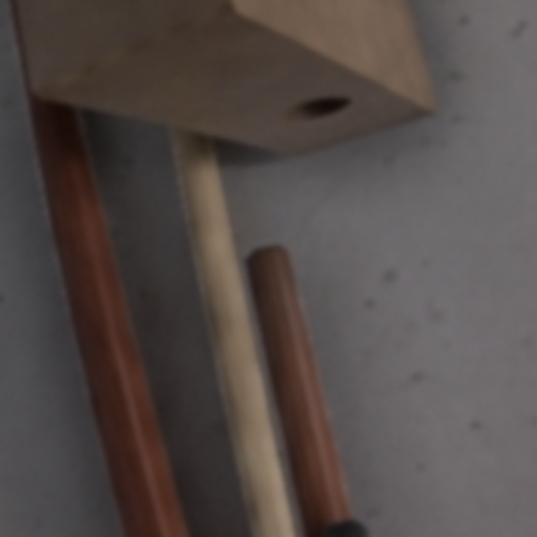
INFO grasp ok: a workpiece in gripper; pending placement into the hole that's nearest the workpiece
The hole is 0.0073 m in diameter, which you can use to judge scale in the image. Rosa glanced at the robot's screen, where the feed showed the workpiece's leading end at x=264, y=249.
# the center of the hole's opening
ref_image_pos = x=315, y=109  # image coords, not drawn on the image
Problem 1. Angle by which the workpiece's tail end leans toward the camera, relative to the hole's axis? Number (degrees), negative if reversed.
0
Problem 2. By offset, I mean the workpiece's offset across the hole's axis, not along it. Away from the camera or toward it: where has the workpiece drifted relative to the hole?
Away from it
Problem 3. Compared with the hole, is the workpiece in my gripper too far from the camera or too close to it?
It's too far from the camera.
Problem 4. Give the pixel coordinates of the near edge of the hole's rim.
x=315, y=99
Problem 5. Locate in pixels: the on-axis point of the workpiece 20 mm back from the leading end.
x=308, y=443
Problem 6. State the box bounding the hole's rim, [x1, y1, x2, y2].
[280, 96, 351, 121]
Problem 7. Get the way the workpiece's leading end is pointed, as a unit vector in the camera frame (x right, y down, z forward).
[-0.22, -0.97, -0.05]
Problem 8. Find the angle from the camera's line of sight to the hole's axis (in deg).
75 degrees
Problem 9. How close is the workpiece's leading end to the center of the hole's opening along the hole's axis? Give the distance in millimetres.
12.5 mm
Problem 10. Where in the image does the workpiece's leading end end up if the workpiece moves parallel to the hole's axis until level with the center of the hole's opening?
x=237, y=131
